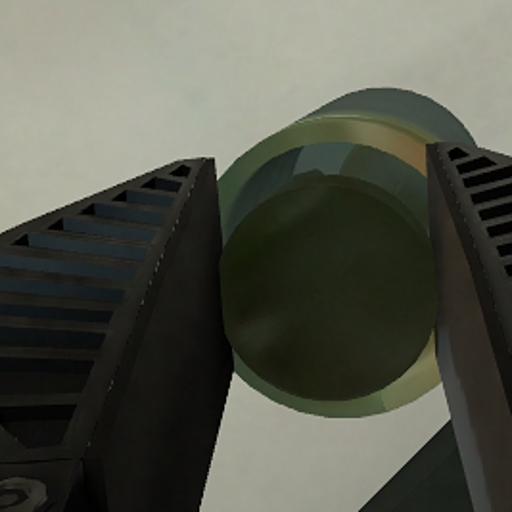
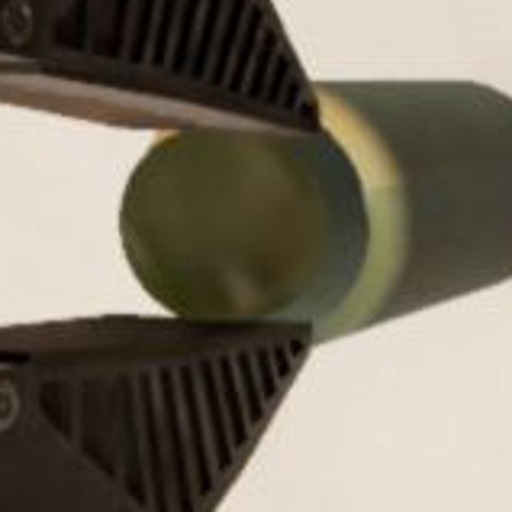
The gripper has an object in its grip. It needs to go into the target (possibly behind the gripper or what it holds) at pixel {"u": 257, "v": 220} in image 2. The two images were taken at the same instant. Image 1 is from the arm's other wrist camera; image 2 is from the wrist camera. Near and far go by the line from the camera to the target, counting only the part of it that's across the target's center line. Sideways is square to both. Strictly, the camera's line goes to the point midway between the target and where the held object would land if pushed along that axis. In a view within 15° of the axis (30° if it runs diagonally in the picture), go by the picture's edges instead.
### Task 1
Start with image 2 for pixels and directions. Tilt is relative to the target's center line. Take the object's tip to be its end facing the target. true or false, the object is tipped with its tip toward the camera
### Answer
false

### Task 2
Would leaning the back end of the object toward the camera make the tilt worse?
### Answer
Yes

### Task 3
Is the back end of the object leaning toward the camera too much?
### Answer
Yes
